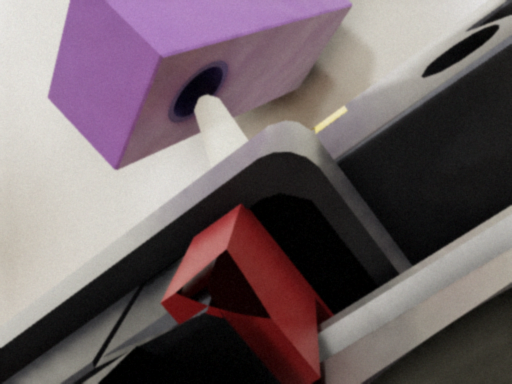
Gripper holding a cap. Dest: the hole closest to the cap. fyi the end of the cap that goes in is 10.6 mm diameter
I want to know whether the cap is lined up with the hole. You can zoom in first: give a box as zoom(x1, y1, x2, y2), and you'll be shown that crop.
zoom(140, 40, 270, 170)
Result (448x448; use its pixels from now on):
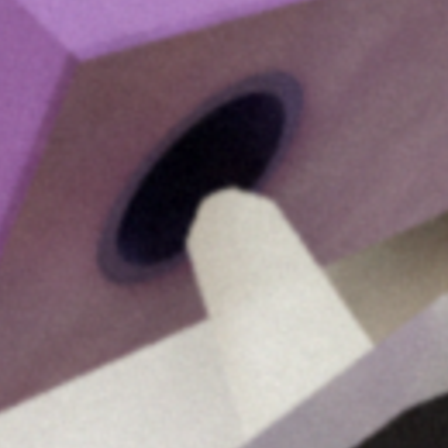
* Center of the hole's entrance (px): [202, 181]
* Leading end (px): [219, 201]
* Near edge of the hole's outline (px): [168, 147]
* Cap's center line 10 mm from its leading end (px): [281, 328]
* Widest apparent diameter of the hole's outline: 225 px
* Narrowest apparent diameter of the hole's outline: 89 px
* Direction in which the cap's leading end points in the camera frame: [-0.43, -0.87, 0.23]
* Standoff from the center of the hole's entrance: 2.0 mm
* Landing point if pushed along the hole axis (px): [198, 181]
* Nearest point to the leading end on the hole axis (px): [222, 201]
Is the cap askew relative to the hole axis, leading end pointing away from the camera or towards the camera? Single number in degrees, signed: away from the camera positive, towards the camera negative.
4.1
